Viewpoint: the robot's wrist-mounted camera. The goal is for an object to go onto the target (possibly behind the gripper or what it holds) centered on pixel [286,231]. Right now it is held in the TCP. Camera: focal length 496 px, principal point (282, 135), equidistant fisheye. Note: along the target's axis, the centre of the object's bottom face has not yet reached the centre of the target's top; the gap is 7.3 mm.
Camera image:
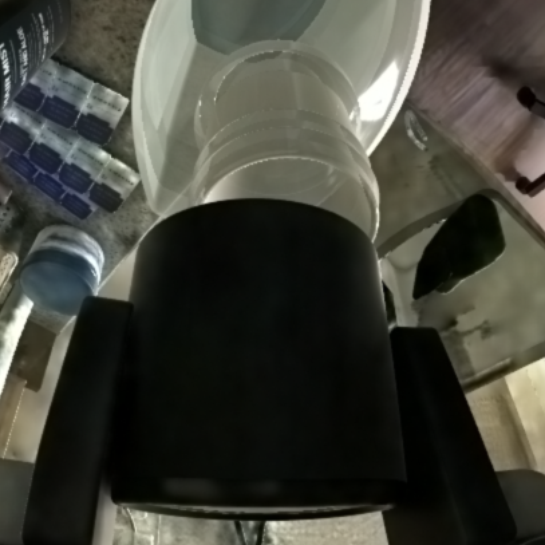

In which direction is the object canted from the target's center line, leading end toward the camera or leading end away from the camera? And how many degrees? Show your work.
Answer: If it were straight, the object would be seen about 46° from end-on
It's seen about 59° from end-on
Its rear end leans 59 - 46 = 13° away from the camera, so its leading end points toward the camera
Answer: Toward, 13°

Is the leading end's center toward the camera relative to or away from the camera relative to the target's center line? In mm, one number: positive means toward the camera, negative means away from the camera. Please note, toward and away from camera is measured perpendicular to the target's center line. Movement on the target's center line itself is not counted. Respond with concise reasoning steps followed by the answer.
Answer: Leading end at (256, 271), target at (286, 231)
Gap along the axis ≈ 7.3 mm
Pushed straight on, it lands at (256, 243)
Its miss has a component of 10.0 px away from the camera
Scale that way ≈ 4.04 px/mm
Offset = 10.0 / 4.04 = 2.5 mm
Answer: -2.5

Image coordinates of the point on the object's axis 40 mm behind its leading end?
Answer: (256, 510)

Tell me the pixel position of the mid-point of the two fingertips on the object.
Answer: (255, 350)

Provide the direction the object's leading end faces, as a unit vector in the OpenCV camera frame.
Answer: [-0.02, -0.68, 0.73]

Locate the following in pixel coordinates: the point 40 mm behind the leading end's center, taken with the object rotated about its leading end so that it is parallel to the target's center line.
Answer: (263, 499)
